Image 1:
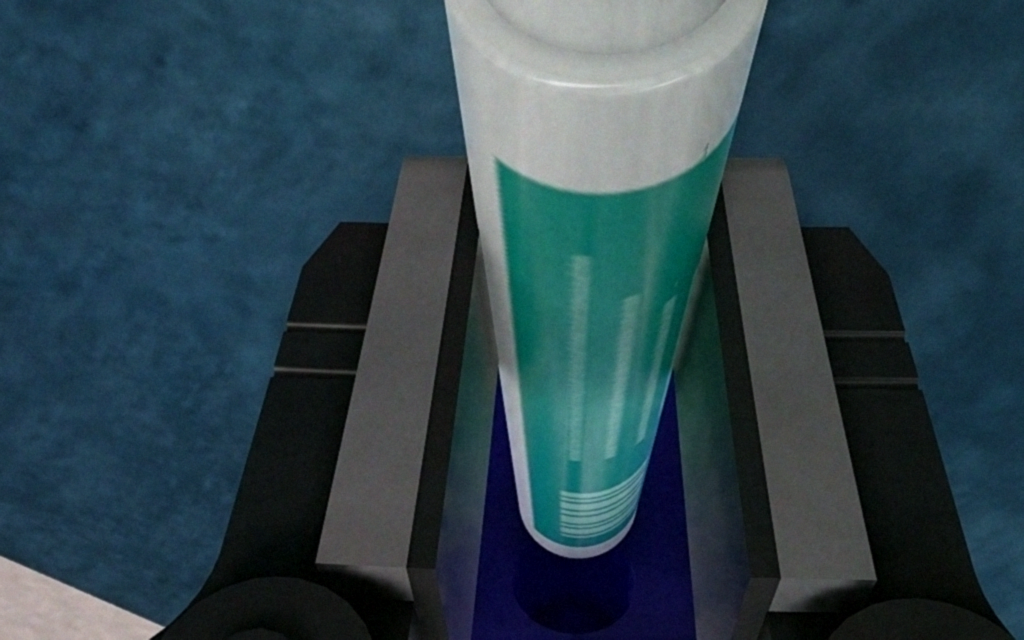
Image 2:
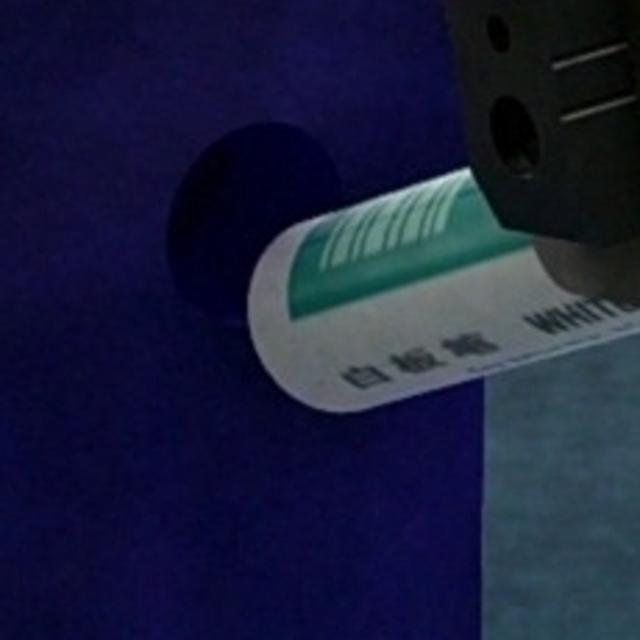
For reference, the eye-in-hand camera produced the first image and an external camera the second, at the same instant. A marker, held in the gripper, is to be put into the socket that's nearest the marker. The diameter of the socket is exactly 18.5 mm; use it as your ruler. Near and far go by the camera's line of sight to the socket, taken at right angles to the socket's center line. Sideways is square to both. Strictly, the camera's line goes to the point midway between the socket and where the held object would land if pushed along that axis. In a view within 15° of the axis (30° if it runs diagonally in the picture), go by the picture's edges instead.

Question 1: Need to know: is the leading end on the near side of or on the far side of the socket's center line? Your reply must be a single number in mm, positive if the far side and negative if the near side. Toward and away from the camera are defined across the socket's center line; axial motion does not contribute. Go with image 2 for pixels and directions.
2.7
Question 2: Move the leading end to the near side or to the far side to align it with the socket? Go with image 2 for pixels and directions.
near side
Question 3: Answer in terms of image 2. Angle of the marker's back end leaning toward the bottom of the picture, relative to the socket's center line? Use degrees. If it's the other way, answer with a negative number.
-20
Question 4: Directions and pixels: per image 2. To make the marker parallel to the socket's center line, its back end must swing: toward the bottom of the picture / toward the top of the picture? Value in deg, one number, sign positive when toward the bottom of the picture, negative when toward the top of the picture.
20
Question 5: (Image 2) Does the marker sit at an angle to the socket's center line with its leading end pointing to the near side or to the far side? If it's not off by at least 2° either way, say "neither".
far side
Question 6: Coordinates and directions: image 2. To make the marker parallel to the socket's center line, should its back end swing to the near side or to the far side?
far side
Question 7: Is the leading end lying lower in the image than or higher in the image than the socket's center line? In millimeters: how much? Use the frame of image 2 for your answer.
lower, 4.2 mm
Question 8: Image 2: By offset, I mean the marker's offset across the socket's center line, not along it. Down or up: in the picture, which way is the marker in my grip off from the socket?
down
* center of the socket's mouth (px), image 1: [573, 579]
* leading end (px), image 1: [577, 500]
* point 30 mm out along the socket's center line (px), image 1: [578, 438]
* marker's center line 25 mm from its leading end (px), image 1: [580, 446]
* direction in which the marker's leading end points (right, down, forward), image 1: [0.05, 0.43, 0.90]
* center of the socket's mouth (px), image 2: [255, 223]
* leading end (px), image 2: [332, 315]
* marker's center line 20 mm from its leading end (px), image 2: [447, 280]
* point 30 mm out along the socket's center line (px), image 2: [450, 320]
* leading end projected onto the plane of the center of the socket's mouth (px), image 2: [256, 277]
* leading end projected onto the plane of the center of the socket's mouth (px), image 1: [575, 552]
